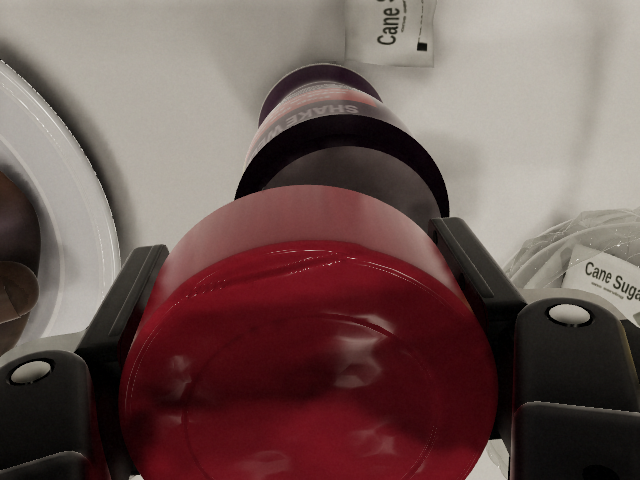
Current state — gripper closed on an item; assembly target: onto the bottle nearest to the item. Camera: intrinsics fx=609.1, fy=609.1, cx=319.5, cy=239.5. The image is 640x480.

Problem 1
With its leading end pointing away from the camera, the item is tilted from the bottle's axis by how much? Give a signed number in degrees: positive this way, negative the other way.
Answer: -1
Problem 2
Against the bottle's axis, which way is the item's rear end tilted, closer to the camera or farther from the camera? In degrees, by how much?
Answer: farther, 1°
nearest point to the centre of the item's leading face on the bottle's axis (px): (362, 328)
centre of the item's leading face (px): (305, 330)
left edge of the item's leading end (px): (152, 350)
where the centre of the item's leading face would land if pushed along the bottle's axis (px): (302, 244)
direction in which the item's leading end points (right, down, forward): [-0.06, -0.40, 0.91]
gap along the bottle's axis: 3.52 cm
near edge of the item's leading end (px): (285, 185)
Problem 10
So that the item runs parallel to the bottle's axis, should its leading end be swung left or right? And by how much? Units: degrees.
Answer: right, 1°
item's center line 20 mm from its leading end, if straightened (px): (308, 411)
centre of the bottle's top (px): (345, 242)
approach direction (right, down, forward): [-0.04, -0.39, 0.92]
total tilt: 1°
